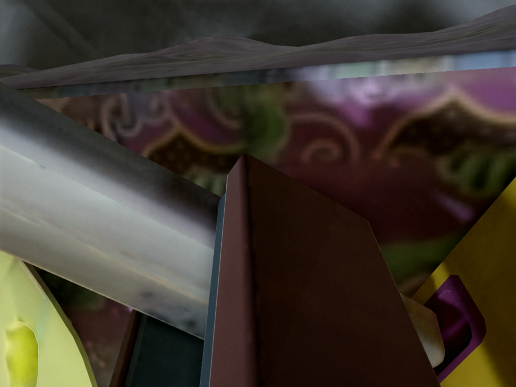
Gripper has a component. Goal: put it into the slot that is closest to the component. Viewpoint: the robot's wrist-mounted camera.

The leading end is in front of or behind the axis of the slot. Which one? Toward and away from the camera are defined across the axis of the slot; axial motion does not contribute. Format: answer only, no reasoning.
behind
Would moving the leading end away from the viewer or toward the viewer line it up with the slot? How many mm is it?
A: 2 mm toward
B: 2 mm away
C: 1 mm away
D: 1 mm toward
A
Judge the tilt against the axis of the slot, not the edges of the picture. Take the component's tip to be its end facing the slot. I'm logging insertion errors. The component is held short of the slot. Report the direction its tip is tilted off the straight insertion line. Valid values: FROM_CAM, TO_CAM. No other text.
FROM_CAM
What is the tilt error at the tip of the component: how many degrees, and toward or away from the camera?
2° away from the camera
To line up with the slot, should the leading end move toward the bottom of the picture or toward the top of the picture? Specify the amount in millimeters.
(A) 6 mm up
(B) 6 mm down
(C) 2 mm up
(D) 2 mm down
C
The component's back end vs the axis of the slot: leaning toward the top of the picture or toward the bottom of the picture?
up
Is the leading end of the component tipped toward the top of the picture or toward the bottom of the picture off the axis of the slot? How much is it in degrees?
down, 6 deg
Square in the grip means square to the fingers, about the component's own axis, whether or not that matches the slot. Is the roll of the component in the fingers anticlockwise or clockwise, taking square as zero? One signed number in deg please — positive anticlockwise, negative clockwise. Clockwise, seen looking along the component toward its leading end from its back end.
-5
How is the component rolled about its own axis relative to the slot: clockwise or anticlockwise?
clockwise
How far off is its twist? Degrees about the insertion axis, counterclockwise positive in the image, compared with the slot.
-9
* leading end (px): (403, 364)
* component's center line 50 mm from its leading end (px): (113, 220)
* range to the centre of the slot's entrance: 8.3 cm
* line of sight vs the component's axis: 52 deg
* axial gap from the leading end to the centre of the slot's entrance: 1 mm
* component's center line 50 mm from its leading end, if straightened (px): (95, 256)
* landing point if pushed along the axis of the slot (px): (407, 365)
